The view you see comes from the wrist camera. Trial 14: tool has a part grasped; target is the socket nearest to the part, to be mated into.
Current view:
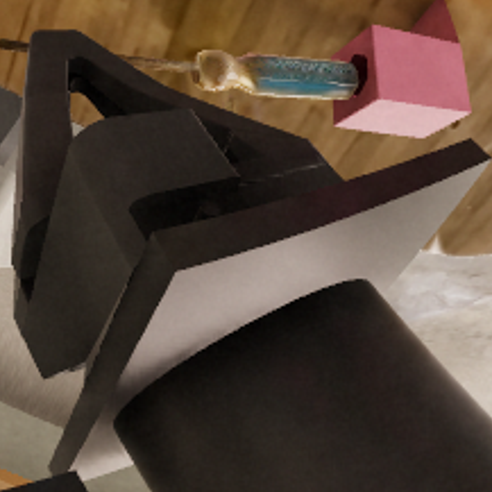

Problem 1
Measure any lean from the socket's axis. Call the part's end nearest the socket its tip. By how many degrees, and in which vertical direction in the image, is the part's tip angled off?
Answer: 6° up
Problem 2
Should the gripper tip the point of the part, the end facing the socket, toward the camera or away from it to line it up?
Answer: Toward the camera
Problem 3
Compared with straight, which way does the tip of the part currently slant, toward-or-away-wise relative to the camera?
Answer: Away from the camera
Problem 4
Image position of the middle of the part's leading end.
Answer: (351, 80)
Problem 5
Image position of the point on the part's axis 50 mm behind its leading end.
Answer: (215, 70)
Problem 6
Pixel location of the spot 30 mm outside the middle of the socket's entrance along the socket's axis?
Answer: (276, 59)
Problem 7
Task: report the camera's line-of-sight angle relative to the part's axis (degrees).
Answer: 53°
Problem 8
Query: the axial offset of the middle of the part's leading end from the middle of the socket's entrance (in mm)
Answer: 1.5 mm
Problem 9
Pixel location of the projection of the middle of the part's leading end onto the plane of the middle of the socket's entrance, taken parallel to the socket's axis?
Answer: (355, 81)
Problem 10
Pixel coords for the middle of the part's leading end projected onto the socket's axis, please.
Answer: (352, 74)
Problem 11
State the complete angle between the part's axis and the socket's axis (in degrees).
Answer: 9°
